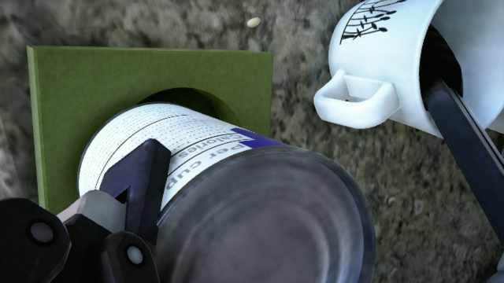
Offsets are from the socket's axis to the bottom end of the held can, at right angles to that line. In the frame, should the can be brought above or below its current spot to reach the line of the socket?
Above

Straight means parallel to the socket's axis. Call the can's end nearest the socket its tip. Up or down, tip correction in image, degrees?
Up 2°

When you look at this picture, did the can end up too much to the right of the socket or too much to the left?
left

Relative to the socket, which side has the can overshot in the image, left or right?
Left

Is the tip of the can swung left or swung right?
It's swung right.

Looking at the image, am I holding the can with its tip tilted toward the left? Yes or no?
No

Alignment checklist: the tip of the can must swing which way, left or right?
left
